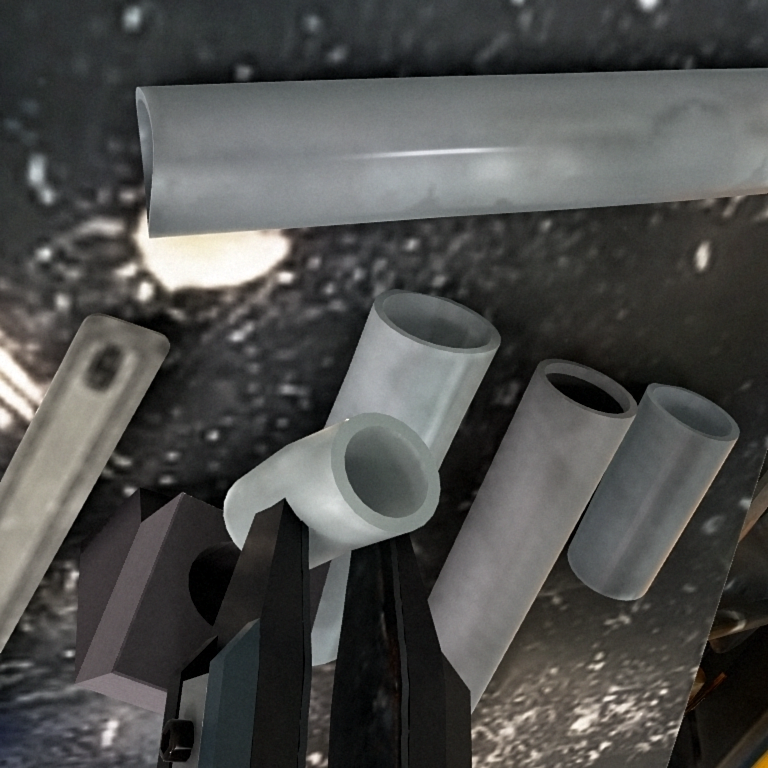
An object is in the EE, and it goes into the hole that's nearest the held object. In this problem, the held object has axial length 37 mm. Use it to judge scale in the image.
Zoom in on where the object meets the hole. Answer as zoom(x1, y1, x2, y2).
zoom(100, 370, 460, 730)
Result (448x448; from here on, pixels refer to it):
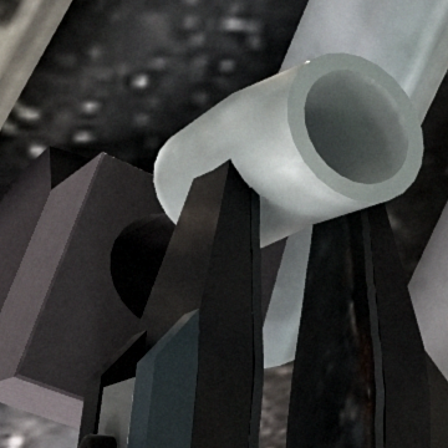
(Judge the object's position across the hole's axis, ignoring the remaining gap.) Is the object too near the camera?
Yes
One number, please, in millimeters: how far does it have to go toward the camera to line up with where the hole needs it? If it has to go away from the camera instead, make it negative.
-2 mm
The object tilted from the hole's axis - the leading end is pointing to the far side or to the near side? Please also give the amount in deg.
1° to the far side
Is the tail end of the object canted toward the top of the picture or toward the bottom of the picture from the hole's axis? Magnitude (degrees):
1° down
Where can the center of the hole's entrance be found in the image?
(176, 273)
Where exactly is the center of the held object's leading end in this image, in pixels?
(223, 188)
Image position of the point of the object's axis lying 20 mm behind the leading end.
(289, 157)
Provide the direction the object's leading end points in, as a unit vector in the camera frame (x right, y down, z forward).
[-0.52, 0.33, 0.79]
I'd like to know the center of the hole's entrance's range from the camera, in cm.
18.2 cm
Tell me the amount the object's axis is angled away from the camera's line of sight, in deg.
28
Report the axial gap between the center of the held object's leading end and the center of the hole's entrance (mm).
31
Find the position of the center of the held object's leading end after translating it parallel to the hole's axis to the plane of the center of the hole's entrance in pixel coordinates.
(143, 230)
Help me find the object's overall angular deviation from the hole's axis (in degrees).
2
